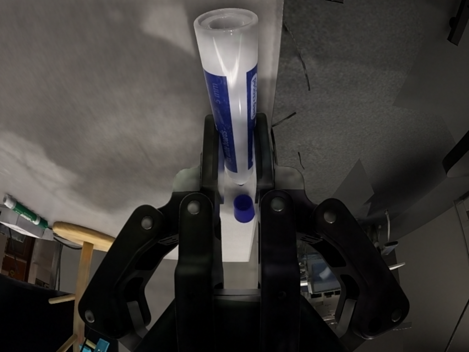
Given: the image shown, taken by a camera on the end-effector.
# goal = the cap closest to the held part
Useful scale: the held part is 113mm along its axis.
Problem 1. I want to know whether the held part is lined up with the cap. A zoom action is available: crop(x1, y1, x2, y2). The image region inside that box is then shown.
crop(200, 130, 300, 230)
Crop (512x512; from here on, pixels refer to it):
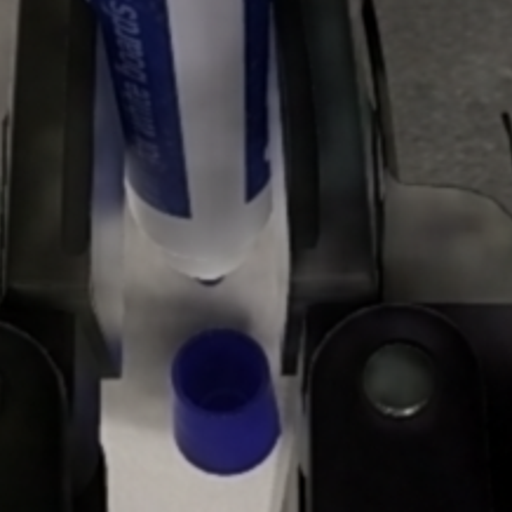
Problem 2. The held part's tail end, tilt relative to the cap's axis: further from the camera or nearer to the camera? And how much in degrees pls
Nearer, 6°
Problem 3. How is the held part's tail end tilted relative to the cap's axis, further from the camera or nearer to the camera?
Nearer
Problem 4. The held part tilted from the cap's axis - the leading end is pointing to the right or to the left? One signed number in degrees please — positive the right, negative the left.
-1
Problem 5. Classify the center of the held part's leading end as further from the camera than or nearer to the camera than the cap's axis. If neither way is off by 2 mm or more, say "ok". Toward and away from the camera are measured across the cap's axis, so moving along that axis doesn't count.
Further
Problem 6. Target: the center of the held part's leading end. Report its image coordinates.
(211, 277)
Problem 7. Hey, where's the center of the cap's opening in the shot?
(220, 371)
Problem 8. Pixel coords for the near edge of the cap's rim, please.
(224, 411)
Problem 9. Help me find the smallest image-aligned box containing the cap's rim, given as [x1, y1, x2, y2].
[177, 333, 263, 411]
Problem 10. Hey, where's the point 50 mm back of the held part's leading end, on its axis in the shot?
(194, 71)
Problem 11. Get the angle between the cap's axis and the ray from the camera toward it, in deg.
24°
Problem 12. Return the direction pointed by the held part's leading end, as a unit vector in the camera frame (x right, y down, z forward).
[0.06, 0.43, 0.90]
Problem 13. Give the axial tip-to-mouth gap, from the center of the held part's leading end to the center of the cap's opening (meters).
0.0243 m
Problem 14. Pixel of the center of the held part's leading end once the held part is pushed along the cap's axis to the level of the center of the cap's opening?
(219, 353)
